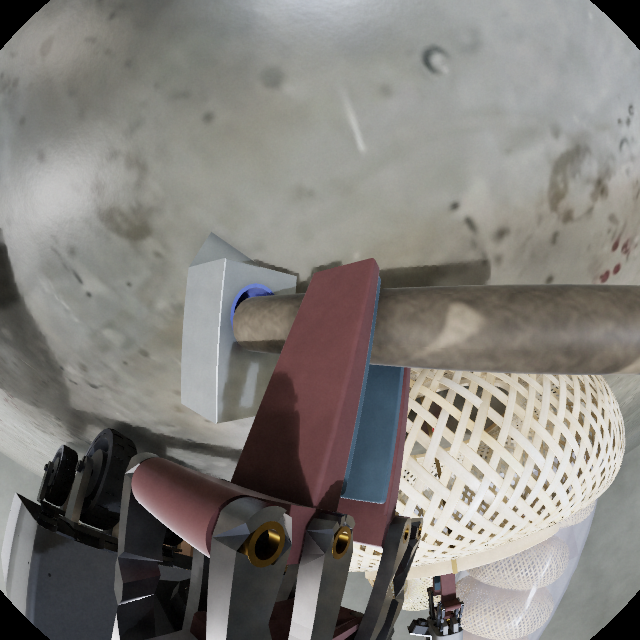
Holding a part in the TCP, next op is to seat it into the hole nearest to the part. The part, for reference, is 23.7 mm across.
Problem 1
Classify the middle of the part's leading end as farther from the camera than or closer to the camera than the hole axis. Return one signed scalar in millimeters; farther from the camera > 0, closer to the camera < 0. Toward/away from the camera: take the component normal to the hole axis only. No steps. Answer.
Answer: -3.0
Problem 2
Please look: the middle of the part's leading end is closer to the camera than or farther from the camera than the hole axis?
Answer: closer
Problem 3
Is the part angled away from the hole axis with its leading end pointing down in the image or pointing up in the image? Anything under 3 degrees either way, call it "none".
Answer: none
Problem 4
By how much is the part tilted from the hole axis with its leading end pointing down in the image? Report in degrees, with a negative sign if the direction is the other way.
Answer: 1
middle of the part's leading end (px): [252, 324]
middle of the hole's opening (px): [257, 315]
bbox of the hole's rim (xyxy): [233, 287, 277, 344]
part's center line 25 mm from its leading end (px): [292, 325]
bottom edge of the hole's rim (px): [255, 344]
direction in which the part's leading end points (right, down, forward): [-0.78, -0.01, 0.62]
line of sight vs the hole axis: 39 degrees
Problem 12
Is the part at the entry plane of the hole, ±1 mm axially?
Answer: yes
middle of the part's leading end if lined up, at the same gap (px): [257, 315]
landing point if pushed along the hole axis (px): [251, 324]
